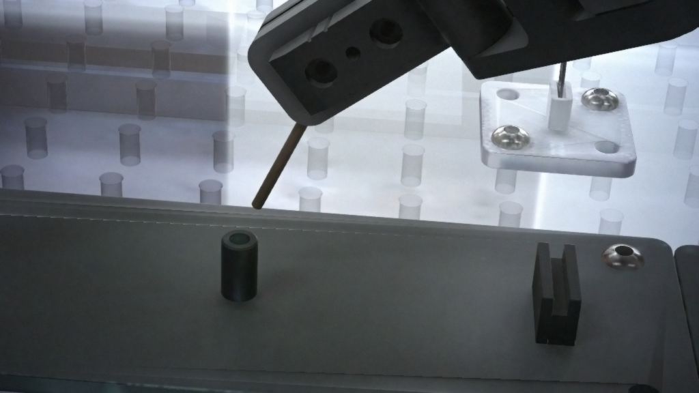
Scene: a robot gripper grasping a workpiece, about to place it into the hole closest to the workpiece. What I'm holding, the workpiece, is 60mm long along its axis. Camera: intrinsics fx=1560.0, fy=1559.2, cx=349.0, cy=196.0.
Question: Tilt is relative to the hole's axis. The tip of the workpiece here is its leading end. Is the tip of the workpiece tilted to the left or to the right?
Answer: The tip is tilted to the left.

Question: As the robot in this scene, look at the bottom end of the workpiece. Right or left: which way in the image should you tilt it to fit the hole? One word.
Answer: right

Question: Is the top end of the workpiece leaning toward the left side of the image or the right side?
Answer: Right side

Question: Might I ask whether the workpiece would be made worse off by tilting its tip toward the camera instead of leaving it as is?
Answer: No

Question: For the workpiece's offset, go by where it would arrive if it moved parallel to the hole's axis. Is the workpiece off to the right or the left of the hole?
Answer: It's off to the right.

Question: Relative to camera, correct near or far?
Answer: Near
